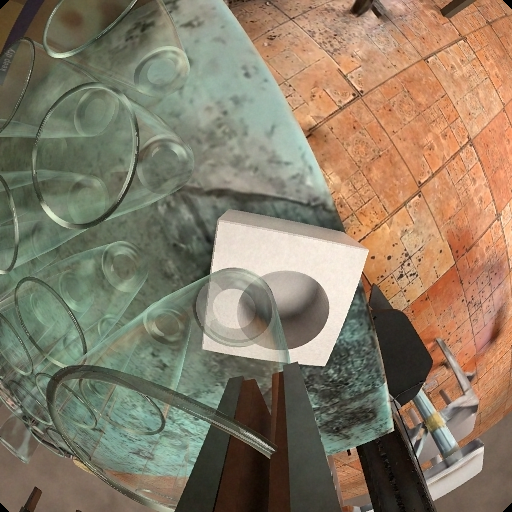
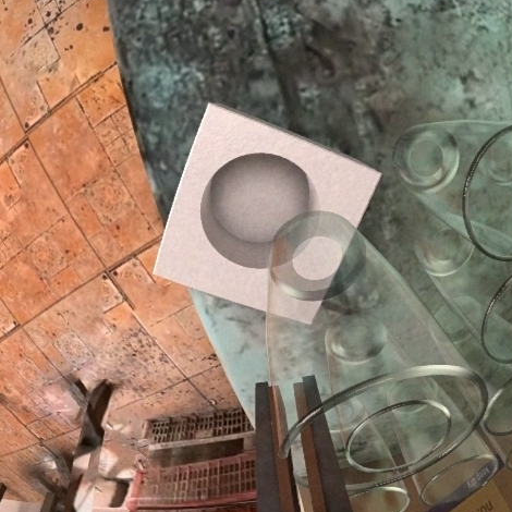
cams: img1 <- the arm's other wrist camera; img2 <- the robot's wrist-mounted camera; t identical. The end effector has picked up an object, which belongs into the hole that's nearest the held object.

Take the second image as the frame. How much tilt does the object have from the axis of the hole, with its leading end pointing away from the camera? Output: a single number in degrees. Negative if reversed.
-9
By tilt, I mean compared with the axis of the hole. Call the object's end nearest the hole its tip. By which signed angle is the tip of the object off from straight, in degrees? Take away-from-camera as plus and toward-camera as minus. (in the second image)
-9°
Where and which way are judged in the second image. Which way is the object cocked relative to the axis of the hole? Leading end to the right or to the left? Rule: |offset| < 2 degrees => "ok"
ok
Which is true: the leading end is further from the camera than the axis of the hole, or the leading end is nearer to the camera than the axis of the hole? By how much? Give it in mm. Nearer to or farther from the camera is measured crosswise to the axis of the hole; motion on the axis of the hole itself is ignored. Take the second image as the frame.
22.8 mm further
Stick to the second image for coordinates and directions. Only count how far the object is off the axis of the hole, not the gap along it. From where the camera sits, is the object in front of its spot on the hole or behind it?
behind
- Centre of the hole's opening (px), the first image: (283, 314)
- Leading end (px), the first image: (235, 305)
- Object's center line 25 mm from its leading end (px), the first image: (226, 324)
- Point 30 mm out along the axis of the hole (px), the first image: (288, 342)
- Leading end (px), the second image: (315, 252)
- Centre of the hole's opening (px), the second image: (260, 213)
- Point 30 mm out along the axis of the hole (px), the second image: (260, 233)
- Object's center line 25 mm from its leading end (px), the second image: (326, 281)
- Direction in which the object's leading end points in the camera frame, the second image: [-0.23, -0.43, 0.87]
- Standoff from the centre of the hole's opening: 10.7 mm
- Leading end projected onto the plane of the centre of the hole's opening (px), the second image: (312, 245)
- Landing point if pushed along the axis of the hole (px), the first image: (237, 297)
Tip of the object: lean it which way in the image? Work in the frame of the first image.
Left
